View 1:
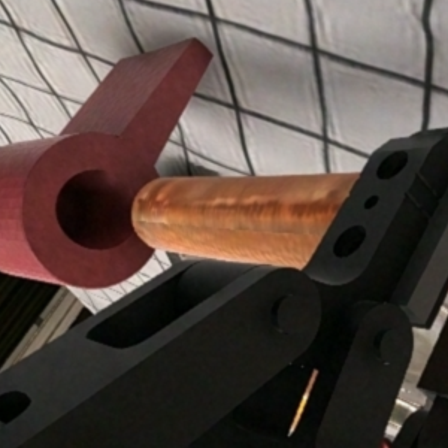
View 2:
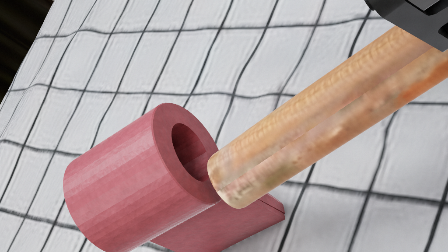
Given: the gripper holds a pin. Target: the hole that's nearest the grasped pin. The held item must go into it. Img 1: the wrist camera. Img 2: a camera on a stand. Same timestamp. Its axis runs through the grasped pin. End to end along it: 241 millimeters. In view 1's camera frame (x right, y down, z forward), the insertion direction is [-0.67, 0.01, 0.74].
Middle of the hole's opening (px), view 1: (99, 210)
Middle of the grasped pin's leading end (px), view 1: (166, 213)
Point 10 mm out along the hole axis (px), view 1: (114, 210)
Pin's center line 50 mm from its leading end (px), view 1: (253, 218)
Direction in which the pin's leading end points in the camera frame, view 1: [-0.62, 0.00, 0.79]
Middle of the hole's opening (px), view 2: (191, 152)
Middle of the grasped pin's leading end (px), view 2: (225, 183)
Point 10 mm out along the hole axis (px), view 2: (209, 141)
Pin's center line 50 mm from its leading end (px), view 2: (317, 121)
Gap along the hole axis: 8.3 mm
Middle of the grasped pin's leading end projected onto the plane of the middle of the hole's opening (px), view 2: (210, 192)
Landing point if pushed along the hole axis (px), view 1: (152, 213)

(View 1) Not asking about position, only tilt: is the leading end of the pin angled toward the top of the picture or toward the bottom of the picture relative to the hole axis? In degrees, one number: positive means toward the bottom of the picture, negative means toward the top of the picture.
-0.6

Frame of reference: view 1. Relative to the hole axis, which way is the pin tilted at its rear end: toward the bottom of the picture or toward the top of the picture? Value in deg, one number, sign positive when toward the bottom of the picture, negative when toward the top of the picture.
0.6

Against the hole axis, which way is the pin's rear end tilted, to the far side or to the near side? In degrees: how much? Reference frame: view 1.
Near side, 4.1°

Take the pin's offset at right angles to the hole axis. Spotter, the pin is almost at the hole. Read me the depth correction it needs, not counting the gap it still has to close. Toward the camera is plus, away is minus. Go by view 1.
+19.2 mm

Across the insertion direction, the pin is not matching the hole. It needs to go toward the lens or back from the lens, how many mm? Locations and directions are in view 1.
Toward the lens, 19.2 mm.

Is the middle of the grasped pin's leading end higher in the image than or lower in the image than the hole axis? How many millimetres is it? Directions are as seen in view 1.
Lower, 0.6 mm
